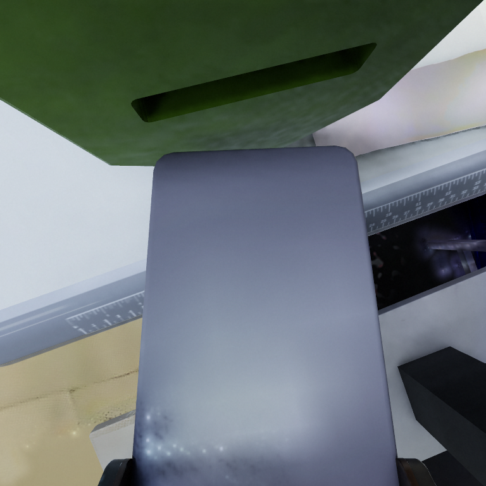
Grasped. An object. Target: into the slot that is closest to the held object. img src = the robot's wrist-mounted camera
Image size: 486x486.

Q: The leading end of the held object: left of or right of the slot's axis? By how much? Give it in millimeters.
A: Left, 6.7 mm
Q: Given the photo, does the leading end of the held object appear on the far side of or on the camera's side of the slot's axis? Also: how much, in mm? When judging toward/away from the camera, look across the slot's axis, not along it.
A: Far side, 16.7 mm
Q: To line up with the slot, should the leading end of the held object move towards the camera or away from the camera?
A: Towards
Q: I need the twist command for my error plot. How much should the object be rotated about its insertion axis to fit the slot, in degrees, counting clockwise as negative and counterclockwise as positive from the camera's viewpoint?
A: -3°
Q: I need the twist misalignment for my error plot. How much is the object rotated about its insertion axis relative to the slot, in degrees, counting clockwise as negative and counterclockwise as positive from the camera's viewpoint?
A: 3°
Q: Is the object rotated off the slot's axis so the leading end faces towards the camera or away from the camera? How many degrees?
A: Away, 17°
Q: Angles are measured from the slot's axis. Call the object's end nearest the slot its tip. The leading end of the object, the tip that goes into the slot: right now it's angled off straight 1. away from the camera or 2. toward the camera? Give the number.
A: 1
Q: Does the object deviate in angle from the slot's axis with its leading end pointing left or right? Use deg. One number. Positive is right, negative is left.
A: 11
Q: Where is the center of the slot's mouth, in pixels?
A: [254, 85]
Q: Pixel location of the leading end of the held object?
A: [253, 155]
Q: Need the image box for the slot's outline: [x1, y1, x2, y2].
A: [127, 40, 380, 123]
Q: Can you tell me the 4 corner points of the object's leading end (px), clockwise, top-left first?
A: [161, 150], [347, 142], [337, 160], [171, 167]
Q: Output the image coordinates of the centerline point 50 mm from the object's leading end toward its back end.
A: [256, 278]
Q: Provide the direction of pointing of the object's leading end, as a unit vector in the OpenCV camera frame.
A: [-0.02, -0.97, 0.24]
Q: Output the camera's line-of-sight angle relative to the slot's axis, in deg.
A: 62°
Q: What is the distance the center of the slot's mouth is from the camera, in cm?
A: 10.4 cm
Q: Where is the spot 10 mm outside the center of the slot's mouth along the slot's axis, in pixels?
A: [261, 114]
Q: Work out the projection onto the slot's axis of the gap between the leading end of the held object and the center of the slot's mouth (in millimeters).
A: 17.9 mm
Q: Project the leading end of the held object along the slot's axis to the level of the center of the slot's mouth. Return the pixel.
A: [242, 112]
